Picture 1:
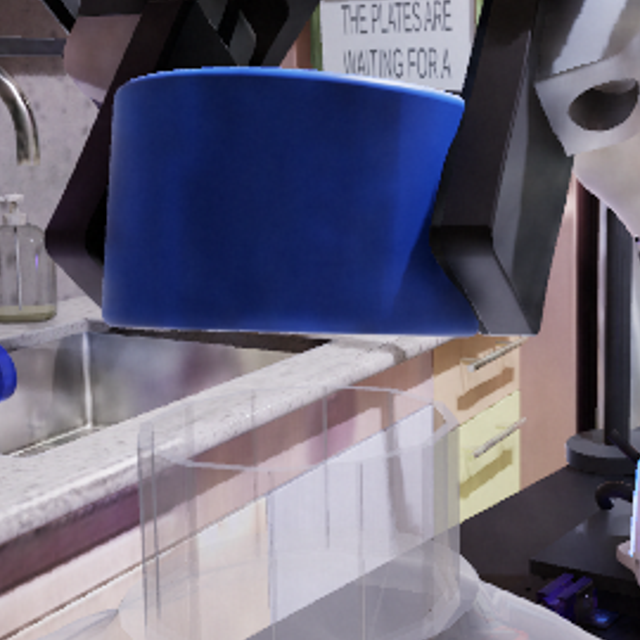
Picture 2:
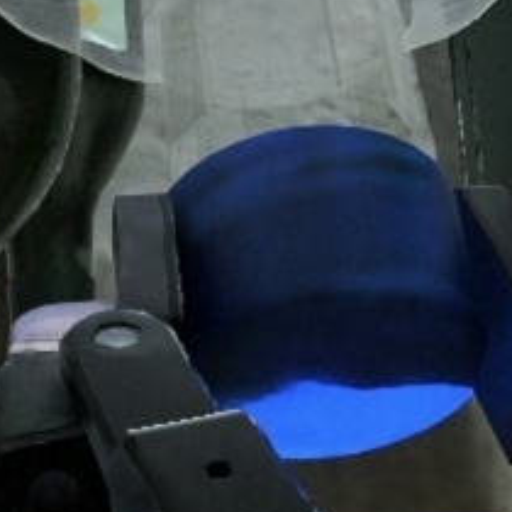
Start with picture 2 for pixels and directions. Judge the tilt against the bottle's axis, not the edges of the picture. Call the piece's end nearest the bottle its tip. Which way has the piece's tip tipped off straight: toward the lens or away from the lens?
Away from the lens, by 12°.

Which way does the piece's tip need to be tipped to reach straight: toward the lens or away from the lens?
Toward the lens, by 12°.
